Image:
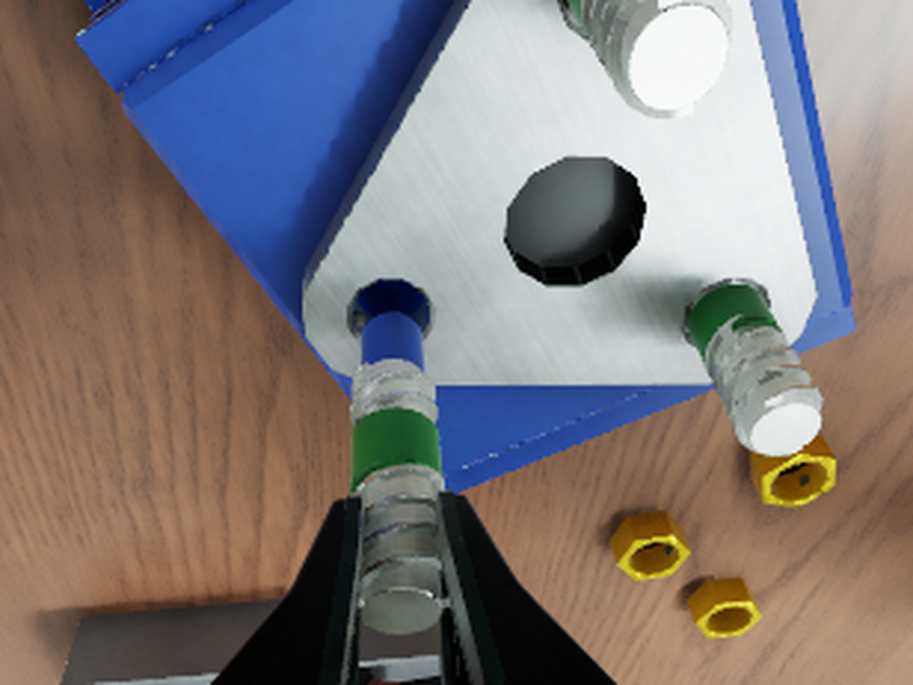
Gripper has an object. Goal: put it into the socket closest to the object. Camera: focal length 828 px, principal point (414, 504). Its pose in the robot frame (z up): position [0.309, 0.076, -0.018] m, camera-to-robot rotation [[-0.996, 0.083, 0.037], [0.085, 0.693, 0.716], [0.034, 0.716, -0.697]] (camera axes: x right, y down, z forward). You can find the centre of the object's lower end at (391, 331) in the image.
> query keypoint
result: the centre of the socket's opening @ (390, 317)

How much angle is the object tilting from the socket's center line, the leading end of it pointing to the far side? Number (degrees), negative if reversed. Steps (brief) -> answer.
Leading end at (391, 331)
50 mm back along its center line: (396, 475)
If it were straight, that would be at (394, 464)
The difference has a component of 10.6 px to the far side
At about 3.36 px/mm, that's 10.6 / 3.36 = 3.2 mm
Its back end leans asin(3.2 / 50) = 4° that way, so its leading end points to the near side
=> -4
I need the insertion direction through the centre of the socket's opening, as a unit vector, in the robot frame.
[0.00, 0.00, -1.00]
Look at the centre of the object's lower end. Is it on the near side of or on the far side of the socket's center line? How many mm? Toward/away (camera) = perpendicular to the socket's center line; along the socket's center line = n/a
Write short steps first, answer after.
Leading end at (391, 331), socket at (390, 317)
Gap along the axis ≈ 8.3 mm
Pushed straight in, it lands at (390, 314)
Its miss has a component of 3.2 px to the near side
Scale that way ≈ 3.25 px/mm
Offset = 3.2 / 3.25 = 1.0 mm
=> Near side, 1.0 mm
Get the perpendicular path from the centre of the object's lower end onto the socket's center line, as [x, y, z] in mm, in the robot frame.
[0.2, 1.0, 0.0]
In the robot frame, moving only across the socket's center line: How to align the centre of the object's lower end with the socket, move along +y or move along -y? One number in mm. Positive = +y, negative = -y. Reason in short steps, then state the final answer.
Move right ≈ -0.1 mm, along [-1.00, 0.09, 0.00]
Move to the far side ≈ 1.0 mm, along [0.09, 1.00, 0.00]
y: -0.1 × 0.09 + 1.0 × 1.0 = 1.0 mm
=> 1.0
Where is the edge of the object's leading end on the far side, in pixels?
(391, 353)
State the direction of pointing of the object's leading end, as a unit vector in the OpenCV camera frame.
[-0.04, -0.76, 0.65]
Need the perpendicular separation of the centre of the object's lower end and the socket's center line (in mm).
1.0 mm
